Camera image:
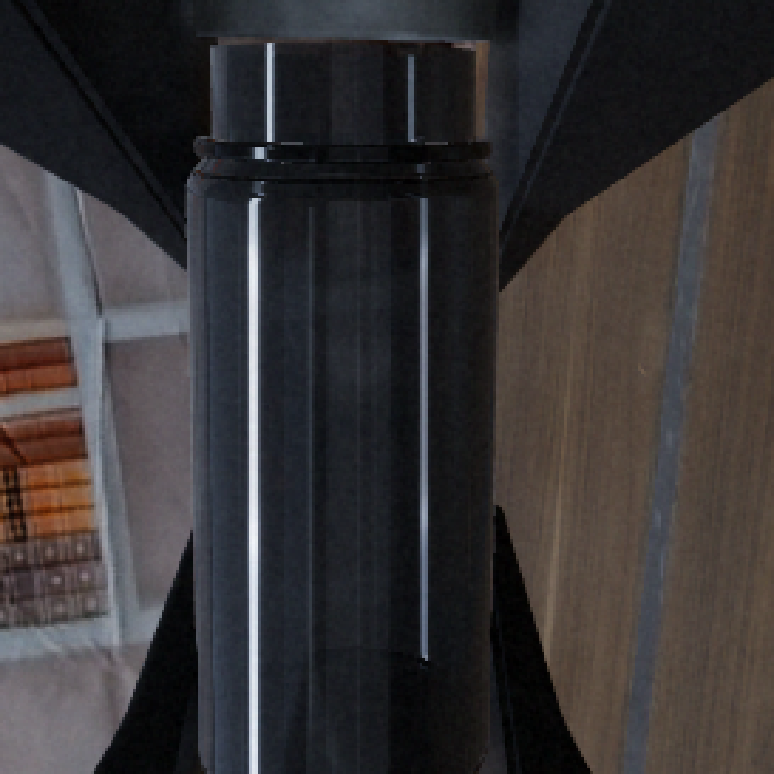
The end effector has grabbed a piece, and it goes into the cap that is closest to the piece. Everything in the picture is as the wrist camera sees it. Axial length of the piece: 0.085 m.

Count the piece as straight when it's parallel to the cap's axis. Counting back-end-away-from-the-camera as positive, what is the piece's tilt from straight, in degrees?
-2.9 degrees
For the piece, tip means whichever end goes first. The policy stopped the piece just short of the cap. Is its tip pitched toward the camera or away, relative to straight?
Its tip is pitched away from the camera.
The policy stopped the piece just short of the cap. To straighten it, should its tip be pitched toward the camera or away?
Its tip should be pitched toward the camera.
